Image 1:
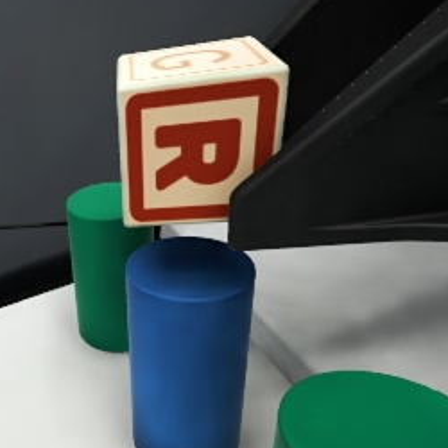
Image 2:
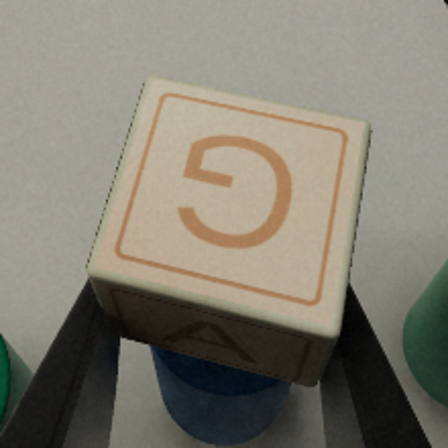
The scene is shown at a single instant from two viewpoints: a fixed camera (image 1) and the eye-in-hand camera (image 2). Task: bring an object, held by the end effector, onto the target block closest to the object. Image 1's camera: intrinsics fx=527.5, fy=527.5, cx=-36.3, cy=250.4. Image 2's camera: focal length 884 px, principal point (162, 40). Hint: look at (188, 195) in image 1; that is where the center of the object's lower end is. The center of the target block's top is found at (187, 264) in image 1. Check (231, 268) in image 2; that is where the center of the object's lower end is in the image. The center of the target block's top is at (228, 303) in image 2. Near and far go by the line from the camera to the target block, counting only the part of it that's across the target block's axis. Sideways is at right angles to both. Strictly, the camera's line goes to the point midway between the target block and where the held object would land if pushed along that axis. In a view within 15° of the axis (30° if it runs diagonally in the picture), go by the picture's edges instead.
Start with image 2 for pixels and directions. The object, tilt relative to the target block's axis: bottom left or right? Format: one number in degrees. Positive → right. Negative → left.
-1
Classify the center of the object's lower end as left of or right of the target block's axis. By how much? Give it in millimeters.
0 mm
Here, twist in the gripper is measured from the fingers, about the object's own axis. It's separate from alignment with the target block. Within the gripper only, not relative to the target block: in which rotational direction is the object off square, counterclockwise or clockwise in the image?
Clockwise
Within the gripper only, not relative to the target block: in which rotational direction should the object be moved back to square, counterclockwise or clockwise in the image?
Counterclockwise
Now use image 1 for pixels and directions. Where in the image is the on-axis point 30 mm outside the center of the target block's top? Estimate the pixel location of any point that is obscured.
(190, 143)
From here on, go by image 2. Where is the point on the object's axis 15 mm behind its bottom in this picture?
(235, 233)
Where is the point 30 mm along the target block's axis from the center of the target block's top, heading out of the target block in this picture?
(234, 244)
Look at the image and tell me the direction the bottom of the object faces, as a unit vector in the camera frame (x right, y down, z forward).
[0.03, 0.53, 0.85]
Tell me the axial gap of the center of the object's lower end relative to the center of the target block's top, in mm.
18
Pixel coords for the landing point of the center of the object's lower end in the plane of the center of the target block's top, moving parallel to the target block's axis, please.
(228, 301)
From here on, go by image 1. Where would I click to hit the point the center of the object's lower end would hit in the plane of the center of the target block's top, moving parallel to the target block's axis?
(186, 264)
